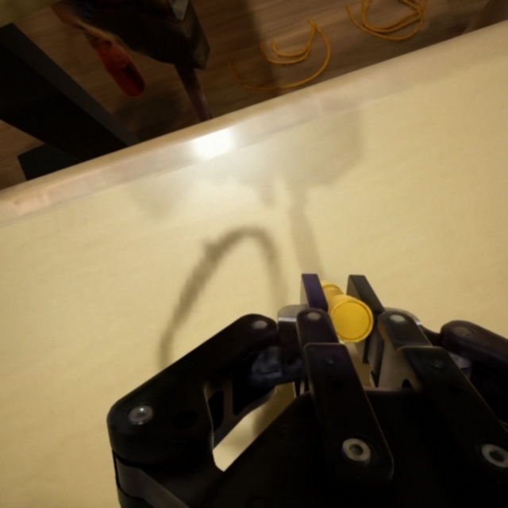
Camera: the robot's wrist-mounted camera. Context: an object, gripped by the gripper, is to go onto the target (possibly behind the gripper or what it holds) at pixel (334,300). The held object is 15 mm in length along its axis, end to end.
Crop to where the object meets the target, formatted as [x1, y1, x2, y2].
[290, 270, 390, 370]
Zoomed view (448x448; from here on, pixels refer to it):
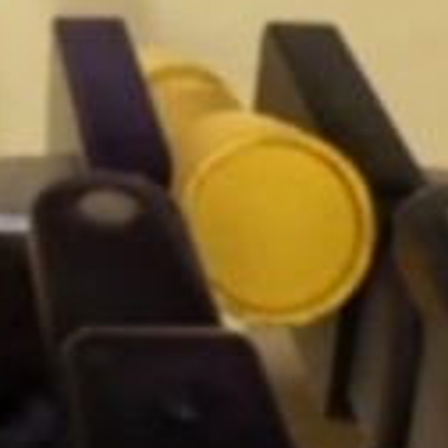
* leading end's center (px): (236, 199)
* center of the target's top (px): (201, 139)
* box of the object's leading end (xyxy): [146, 110, 325, 288]
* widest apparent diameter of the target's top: 106 px
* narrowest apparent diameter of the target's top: 103 px
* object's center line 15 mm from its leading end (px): (276, 228)
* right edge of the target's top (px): (254, 139)
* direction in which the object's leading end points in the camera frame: [0.04, 0.02, 1.00]
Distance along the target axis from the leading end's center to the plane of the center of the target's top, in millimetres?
Can't tell exactly from nearly end-on: about 36 to 55 mm. A look from the side would settle it.
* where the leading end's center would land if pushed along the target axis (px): (160, 144)
